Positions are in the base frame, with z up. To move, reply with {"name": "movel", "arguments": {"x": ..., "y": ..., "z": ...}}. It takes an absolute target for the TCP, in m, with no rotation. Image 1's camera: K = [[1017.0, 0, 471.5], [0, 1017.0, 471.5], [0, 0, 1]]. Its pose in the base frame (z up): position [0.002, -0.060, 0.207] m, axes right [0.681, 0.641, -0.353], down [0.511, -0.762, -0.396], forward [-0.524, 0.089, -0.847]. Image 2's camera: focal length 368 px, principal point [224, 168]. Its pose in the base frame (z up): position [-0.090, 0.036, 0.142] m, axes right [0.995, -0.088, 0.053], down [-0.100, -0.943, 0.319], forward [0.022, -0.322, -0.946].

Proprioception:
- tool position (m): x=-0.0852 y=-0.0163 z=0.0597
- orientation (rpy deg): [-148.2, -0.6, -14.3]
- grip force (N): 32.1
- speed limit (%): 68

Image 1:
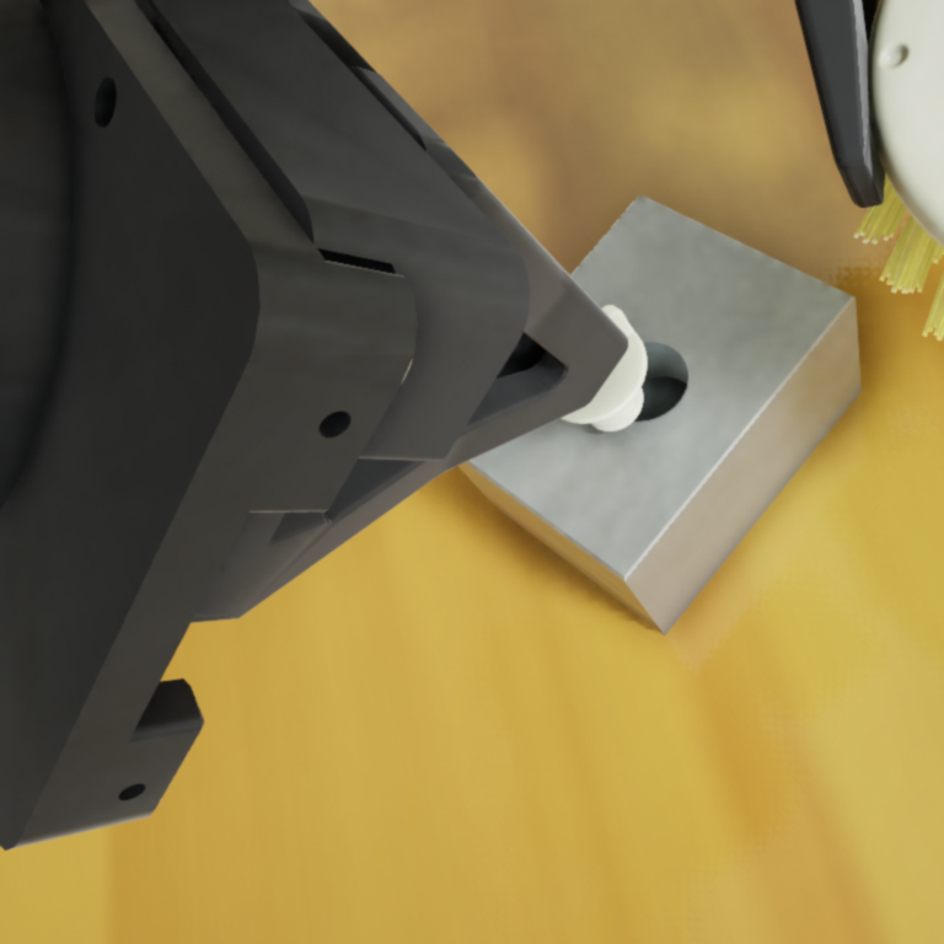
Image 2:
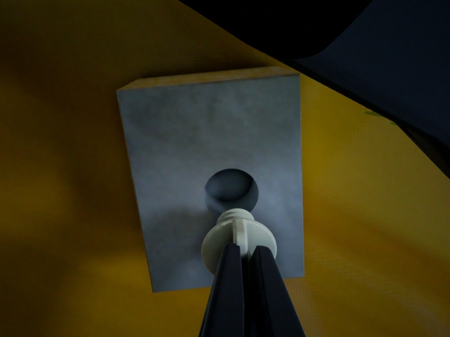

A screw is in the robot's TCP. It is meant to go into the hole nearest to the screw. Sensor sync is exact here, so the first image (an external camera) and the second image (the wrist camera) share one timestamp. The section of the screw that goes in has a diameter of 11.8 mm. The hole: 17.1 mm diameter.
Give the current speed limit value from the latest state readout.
68%
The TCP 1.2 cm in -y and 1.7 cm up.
{"name": "movel", "arguments": {"x": -0.0852, "y": -0.0283, "z": 0.0767}}
